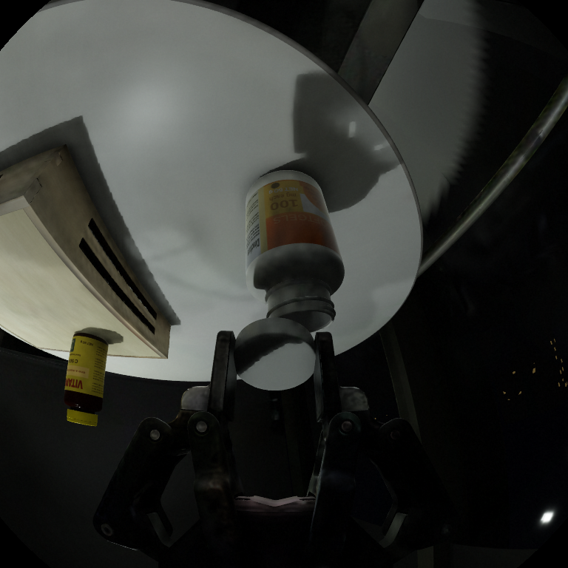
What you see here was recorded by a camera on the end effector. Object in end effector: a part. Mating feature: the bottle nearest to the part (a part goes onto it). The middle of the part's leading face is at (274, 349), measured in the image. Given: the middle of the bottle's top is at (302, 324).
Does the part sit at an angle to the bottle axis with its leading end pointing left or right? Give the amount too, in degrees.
Right, 1°
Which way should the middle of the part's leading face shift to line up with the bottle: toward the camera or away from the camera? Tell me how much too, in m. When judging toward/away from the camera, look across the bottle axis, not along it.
Away, 0.0014 m
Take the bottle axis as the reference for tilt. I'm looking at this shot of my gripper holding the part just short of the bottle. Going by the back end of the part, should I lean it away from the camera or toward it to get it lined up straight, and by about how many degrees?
Away from the camera, 31°
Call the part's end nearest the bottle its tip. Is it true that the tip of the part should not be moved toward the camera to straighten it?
No
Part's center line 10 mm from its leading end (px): (275, 363)
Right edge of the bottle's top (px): (334, 320)
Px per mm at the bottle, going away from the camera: 0.7
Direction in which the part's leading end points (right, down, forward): [-0.03, -0.47, 0.88]
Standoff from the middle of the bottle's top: 0.0126 m
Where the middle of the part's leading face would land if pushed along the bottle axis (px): (272, 326)
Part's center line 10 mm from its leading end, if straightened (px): (276, 368)
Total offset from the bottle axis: 0.0153 m
